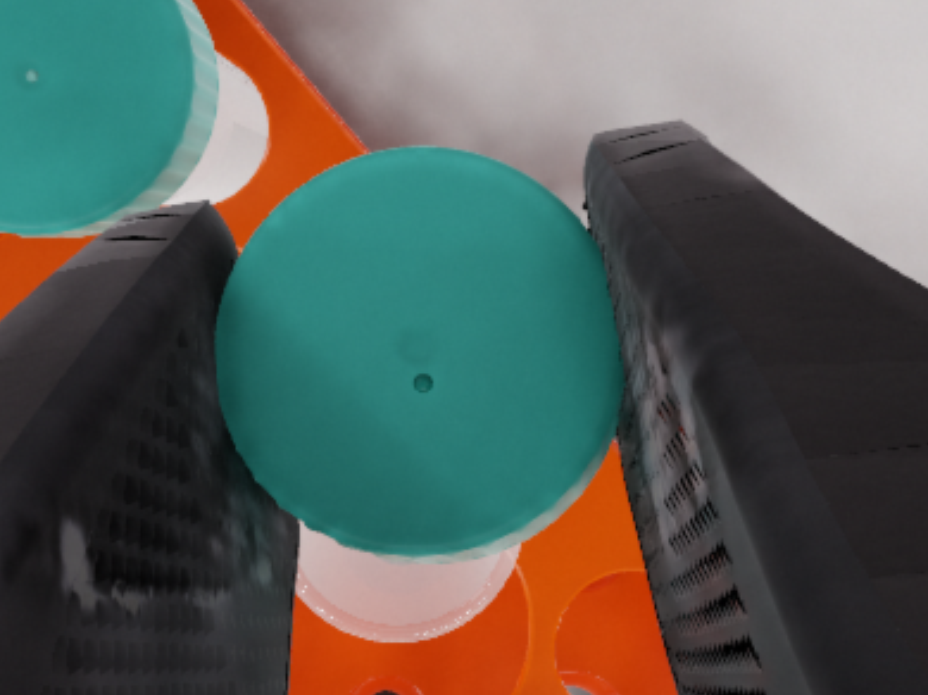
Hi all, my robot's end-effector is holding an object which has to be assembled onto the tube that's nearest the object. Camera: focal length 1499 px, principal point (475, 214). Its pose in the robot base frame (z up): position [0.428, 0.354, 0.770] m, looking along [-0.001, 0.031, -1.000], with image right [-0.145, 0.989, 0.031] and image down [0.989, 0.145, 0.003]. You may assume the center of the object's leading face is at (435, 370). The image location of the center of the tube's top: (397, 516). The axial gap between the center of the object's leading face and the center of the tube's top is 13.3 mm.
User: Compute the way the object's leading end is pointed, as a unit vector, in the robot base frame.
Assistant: [0.22, 0.13, -0.97]
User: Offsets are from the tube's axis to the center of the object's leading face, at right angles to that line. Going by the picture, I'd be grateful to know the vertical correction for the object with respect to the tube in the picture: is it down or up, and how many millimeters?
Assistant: Down, 11.0 mm
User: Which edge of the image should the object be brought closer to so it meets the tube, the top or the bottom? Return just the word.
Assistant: bottom
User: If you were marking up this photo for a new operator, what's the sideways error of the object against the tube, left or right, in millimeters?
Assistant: Right, 2.4 mm
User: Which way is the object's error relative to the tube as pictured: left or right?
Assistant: Right
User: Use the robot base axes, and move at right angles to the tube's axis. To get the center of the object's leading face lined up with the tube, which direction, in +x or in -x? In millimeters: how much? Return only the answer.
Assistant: 11.2 mm +x
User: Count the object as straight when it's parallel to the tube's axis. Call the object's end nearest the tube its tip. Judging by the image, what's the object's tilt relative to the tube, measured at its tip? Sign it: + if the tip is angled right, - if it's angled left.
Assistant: 5°
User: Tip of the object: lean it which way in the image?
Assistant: Left
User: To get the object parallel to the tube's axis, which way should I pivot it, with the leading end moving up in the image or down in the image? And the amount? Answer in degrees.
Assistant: 14° up
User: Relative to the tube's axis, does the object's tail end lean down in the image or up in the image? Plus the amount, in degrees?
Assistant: 14° up
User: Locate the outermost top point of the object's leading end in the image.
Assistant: (439, 187)
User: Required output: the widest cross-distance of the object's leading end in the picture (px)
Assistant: 381
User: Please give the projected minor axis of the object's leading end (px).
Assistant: 372
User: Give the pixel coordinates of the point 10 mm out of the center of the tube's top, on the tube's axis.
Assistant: (394, 551)
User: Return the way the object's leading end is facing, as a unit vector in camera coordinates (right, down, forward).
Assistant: [0.07, 0.23, 0.97]
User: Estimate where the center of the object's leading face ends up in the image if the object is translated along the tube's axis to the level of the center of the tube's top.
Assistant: (434, 348)
